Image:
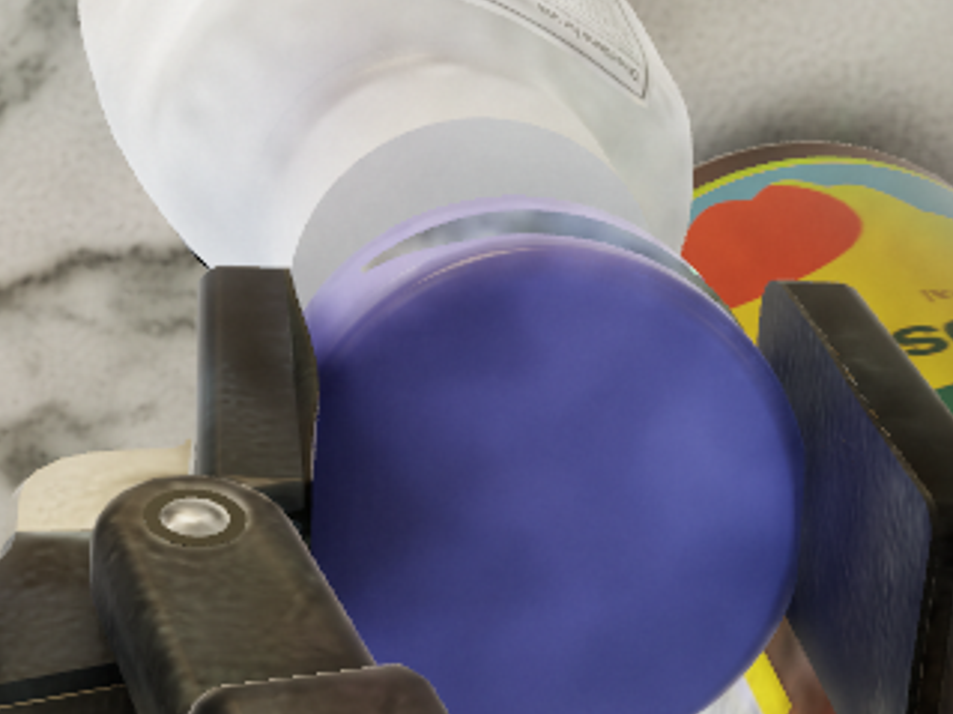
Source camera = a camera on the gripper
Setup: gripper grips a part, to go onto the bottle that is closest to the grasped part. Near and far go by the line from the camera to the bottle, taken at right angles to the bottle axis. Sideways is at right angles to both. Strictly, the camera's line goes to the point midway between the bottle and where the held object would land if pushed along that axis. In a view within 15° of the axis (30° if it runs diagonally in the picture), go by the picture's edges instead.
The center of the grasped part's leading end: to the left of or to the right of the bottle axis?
left
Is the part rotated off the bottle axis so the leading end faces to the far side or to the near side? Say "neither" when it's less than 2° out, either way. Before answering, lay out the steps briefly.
Leading end at (514, 439)
10 mm back along its center line: (535, 490)
If it were straight, that would be at (540, 505)
The difference has a component of 14.8 px to the near side
At about 12.04 px/mm, that's 14.8 / 12.04 = 1.2 mm
Its rear end leans asin(1.2 / 10) = 7° that way, so its leading end points to the far side
Answer: far side
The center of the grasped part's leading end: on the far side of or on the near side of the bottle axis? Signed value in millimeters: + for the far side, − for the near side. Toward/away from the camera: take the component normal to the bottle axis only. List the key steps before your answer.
Leading end at (514, 439), bottle at (473, 295)
Gap along the axis ≈ 31.1 mm
Pushed straight on, it lands at (447, 275)
Its miss has a component of 28.3 px to the near side
Scale that way ≈ 9.85 px/mm
Offset = 28.3 / 9.85 = 2.9 mm
Answer: -2.9
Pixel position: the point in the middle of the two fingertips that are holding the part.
(513, 380)
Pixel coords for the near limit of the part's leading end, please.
(419, 212)
